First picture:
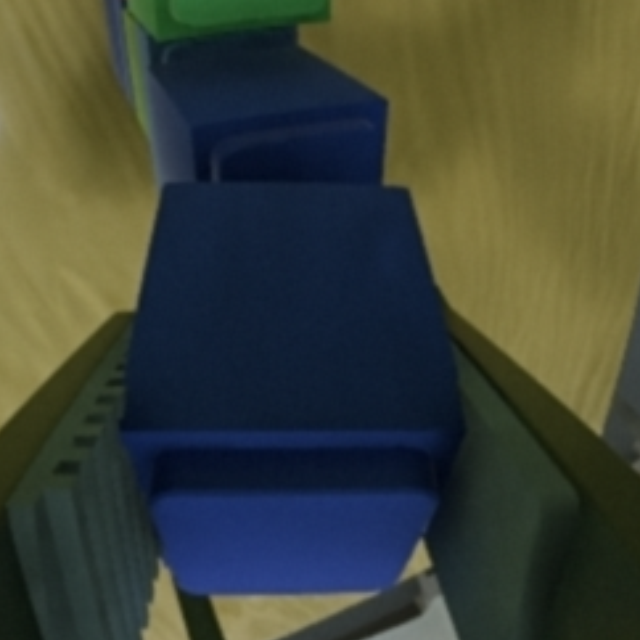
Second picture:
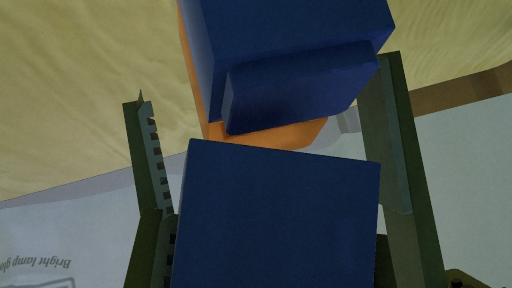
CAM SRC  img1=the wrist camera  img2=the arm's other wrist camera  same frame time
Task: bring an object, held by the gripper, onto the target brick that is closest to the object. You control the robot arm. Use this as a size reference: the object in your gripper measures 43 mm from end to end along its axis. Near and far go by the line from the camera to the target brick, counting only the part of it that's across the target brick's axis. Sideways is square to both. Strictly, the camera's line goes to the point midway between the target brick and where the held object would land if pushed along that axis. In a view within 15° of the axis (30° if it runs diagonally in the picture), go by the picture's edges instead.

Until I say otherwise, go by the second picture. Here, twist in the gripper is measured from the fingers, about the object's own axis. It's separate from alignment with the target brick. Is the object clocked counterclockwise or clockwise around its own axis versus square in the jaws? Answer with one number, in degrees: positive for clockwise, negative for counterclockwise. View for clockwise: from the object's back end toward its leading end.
1
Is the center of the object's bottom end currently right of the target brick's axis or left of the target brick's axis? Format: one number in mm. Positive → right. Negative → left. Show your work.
Leading end at (270, 163), target brick at (298, 103)
Gap along the axis ≈ 9.5 mm
Pushed straight on, it lands at (258, 116)
Its miss has a component of 41.6 px left
Scale that way ≈ 5.21 px/mm
Offset = 41.6 / 5.21 = 8.0 mm
So: -8.0
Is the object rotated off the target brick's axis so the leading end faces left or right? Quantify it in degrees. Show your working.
Leading end at (270, 163)
20 mm back along its center line: (260, 270)
If it were straight, that would be at (298, 267)
The difference has a component of 38.3 px left
At about 5.48 px/mm, that's 38.3 / 5.48 = 7.0 mm
Its back end leans asin(7.0 / 20) = 20° that way, so its leading end points right
So: right, 20 degrees
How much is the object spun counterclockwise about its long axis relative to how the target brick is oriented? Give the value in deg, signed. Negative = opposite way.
-2
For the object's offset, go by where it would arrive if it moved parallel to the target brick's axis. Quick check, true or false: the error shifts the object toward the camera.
False
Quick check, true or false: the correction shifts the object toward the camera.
True
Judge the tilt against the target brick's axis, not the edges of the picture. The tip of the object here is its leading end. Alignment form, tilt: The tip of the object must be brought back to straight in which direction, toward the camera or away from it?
The tip must be brought back 2° away from the camera.
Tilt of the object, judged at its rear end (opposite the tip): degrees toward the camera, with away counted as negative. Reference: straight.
-2°
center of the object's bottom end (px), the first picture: (282, 272)
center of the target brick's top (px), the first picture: (306, 214)
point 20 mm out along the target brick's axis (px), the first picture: (361, 282)
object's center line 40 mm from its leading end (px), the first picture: (290, 526)
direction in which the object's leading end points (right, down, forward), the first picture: [-0.05, -0.82, 0.58]
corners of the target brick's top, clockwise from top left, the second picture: (234, 90), (387, 60), (346, 113), (224, 138)
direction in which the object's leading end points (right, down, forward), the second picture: [0.10, -0.98, 0.18]
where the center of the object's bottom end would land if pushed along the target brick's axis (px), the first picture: (262, 241)
